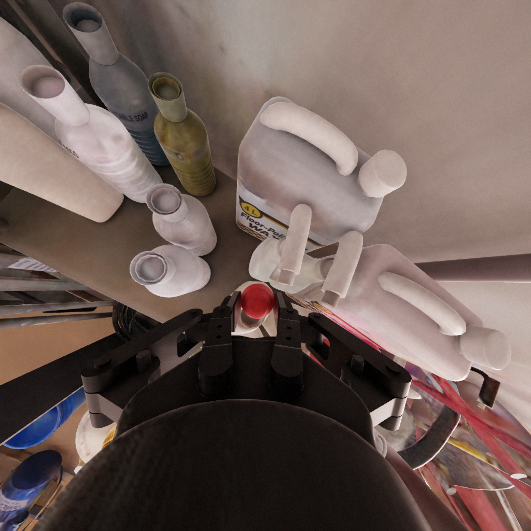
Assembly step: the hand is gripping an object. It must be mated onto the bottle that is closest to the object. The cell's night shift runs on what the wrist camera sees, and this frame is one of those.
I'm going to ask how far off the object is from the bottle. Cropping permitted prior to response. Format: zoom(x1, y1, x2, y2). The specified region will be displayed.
zoom(210, 240, 310, 340)
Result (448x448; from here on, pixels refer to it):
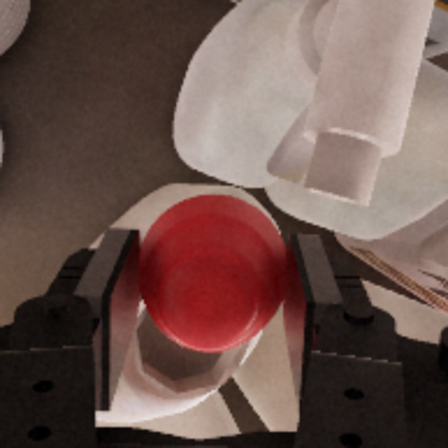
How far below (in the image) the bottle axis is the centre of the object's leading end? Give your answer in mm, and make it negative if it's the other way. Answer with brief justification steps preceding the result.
Leading end at (213, 269), bottle at (188, 338)
Gap along the axis ≈ 10.0 mm
Pushed straight on, it lands at (207, 264)
Its miss has a component of 74.3 px up in the image
Scale that way ≈ 4.19 px/mm
Offset = 74.3 / 4.19 = 17.7 mm
Answer: -17.7
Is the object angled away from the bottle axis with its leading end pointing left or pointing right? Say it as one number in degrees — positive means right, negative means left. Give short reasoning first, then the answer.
Leading end at (213, 269)
20 mm back along its center line: (210, 288)
If it were straight, that would be at (227, 282)
The difference has a component of 17.1 px left
At about 4.87 px/mm, that's 17.1 / 4.87 = 3.5 mm
Its back end leans asin(3.5 / 20) = 10° that way, so its leading end points right
Answer: +10
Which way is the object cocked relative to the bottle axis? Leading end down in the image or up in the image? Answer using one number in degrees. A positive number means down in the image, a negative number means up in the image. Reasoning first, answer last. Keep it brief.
Leading end at (213, 269)
20 mm back along its center line: (210, 288)
If it were straight, that would be at (227, 282)
The difference has a component of 5.9 px down in the image
At about 5.0 px/mm, that's 5.9 / 5.0 = 1.2 mm
Its back end leans asin(1.2 / 20) = 3° that way, so its leading end points up in the image
Answer: -3
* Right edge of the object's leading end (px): (289, 270)
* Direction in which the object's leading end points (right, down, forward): [-0.02, 0.02, 1.00]
